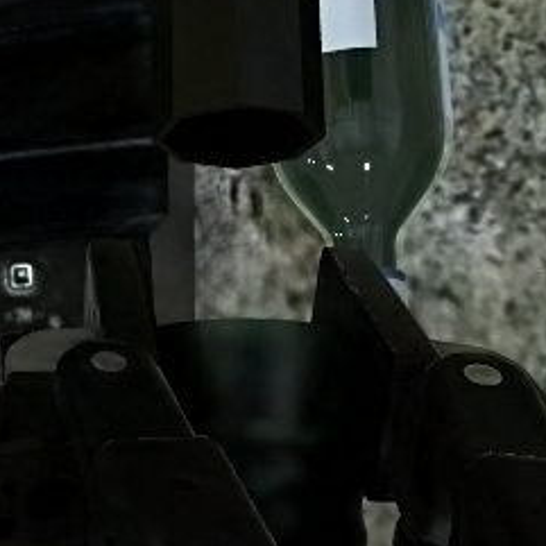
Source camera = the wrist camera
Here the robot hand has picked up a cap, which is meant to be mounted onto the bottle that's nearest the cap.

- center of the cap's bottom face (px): (241, 341)
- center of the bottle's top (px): (236, 138)
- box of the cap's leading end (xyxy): [132, 317, 353, 361]
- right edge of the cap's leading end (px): (354, 341)
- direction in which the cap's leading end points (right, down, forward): [0.03, -0.95, 0.32]
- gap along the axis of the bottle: 30.3 mm
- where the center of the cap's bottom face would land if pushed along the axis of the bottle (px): (237, 142)

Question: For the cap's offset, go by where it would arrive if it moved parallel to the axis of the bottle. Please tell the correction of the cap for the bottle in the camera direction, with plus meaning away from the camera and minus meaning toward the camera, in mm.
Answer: -1.7 mm

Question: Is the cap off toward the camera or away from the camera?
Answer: away from the camera
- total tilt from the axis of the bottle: 1°
